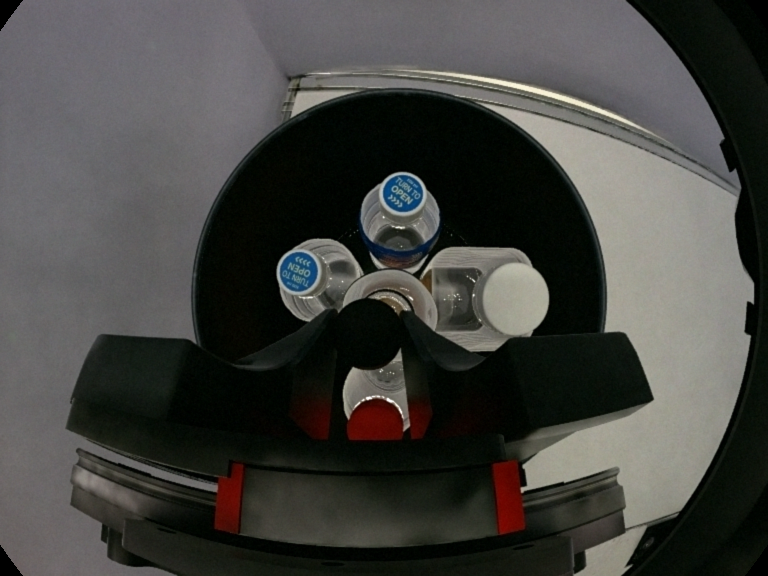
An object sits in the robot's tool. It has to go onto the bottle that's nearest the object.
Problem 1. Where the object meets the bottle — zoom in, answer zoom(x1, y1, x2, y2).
zoom(310, 280, 430, 400)
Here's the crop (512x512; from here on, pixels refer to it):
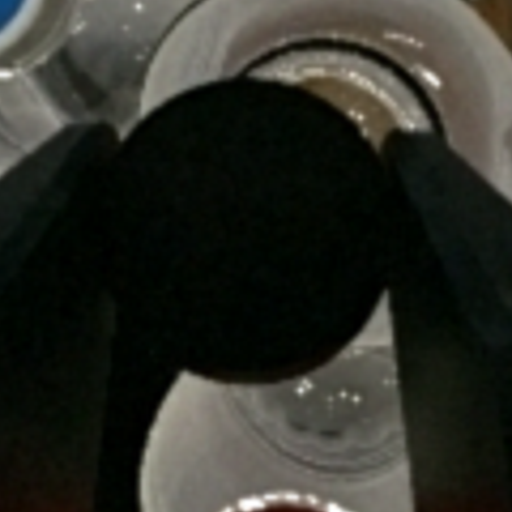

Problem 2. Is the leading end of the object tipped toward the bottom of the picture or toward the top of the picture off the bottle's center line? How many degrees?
19 degrees down

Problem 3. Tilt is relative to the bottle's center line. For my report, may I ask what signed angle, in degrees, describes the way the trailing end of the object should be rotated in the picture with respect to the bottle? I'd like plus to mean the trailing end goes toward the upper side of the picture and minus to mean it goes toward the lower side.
-19°

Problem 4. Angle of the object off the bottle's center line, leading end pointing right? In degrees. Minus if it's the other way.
-4

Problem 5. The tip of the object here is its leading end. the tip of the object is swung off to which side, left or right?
left

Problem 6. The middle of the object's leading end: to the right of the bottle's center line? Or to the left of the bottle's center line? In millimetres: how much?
6.4 mm left

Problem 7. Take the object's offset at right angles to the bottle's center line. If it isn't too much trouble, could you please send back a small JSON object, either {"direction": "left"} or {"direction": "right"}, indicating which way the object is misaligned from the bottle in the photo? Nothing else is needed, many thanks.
{"direction": "left"}

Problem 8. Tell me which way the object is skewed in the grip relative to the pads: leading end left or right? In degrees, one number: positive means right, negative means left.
0

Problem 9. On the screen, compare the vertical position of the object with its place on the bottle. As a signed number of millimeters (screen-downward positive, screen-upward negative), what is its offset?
+6.8 mm

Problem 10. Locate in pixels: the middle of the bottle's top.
(316, 170)

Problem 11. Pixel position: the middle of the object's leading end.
(248, 243)

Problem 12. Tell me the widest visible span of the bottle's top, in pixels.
219

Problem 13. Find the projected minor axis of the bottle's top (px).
213

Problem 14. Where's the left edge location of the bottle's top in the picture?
(207, 169)

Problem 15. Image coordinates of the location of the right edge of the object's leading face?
(392, 246)

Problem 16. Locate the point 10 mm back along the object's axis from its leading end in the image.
(245, 221)

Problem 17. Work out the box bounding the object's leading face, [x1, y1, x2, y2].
[105, 106, 392, 386]

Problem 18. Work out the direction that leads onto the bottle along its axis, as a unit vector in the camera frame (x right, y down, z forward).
[0.06, 0.04, 1.00]

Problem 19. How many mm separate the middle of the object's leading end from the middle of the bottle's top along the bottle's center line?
Unclear from nearly end-on: probably 3 to 20 mm. A side view would help.

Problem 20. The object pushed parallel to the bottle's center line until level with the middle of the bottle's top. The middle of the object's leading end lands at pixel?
(261, 229)

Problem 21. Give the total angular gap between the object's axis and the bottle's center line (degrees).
20
